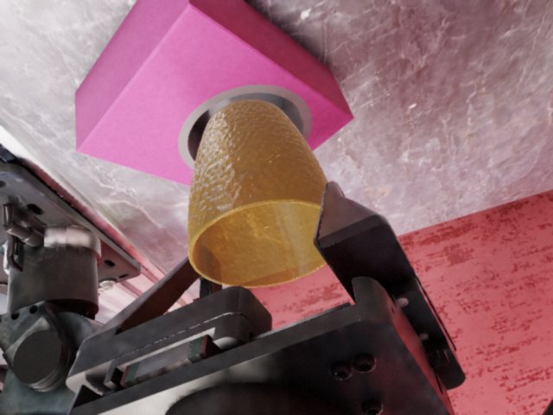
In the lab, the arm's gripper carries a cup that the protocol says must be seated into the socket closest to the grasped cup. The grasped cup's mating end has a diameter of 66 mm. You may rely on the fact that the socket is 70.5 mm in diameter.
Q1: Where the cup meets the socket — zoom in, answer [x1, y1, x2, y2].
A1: [60, 10, 350, 300]
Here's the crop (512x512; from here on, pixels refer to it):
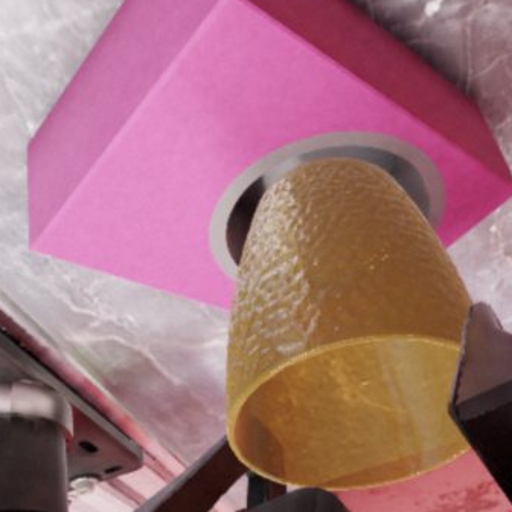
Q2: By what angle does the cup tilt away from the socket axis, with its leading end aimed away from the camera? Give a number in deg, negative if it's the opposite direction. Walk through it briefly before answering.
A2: Leading end at (332, 218)
50 mm back along its center line: (353, 336)
If it were straight, that would be at (370, 345)
The difference has a component of 11.4 px toward the camera
At about 1.78 px/mm, that's 11.4 / 1.78 = 6.4 mm
Its back end leans asin(6.4 / 50) = 7° that way, so its leading end points away from the camera
=> 7
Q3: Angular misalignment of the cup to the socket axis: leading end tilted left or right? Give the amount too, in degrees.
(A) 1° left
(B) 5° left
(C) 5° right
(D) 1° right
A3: C
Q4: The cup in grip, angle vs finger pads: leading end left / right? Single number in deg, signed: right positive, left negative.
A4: 0
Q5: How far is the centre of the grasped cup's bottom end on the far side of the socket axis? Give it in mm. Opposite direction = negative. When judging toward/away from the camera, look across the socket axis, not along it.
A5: -8.0
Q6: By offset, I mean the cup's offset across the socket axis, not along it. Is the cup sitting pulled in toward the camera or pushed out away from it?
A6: Pulled in toward the camera, 8.0 mm.
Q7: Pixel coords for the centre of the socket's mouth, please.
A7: (331, 226)
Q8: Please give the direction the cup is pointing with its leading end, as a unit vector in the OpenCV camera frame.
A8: [-0.16, -0.78, 0.60]
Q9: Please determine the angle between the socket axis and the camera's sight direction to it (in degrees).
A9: 50
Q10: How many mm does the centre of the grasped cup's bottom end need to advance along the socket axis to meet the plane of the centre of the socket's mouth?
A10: 3.6 mm
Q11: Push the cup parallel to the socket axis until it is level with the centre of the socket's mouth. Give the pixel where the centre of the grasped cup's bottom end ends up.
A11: (329, 210)
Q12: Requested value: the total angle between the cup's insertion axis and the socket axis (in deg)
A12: 9
